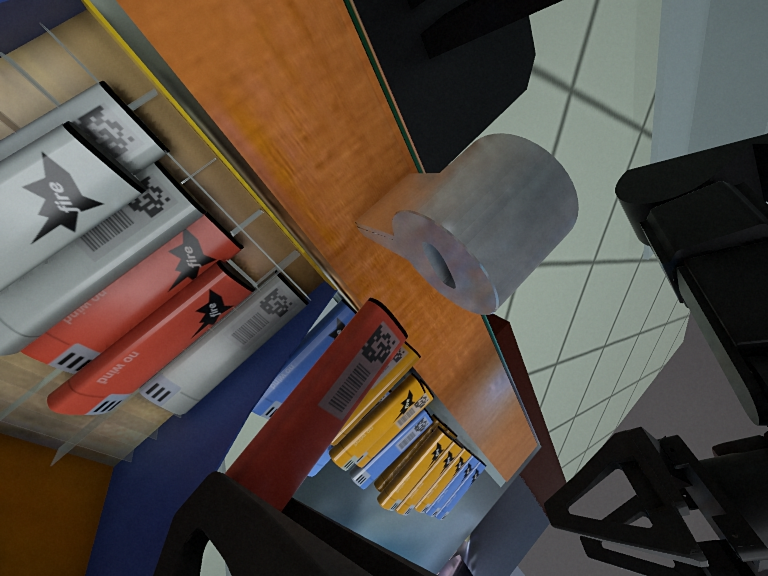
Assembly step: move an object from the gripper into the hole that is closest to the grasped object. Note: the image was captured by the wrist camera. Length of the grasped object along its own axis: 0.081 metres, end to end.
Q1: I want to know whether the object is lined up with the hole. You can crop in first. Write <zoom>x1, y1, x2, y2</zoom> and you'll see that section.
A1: <zoom>90, 146, 520, 576</zoom>
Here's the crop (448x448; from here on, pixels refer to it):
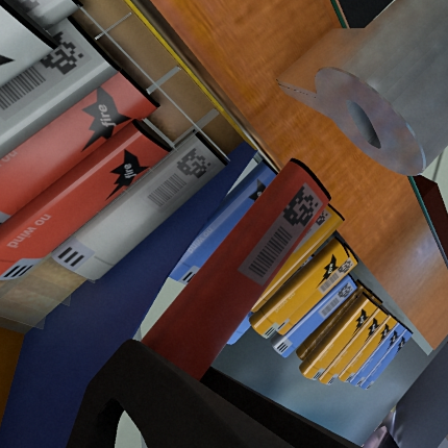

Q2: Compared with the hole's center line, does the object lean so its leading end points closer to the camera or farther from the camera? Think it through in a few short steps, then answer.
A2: If it were straight, the object would be seen about 84° from end-on
It's seen about 76° from end-on
Its tail end leans 84 - 76 = 8° closer to the camera, so its leading end points farther from the camera
So: farther
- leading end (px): [312, 179]
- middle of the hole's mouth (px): [363, 125]
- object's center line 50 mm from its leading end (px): [218, 300]
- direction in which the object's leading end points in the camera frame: [0.60, -0.74, 0.31]
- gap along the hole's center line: 28.8 mm
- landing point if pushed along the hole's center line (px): [365, 126]
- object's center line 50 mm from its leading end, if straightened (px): [207, 281]
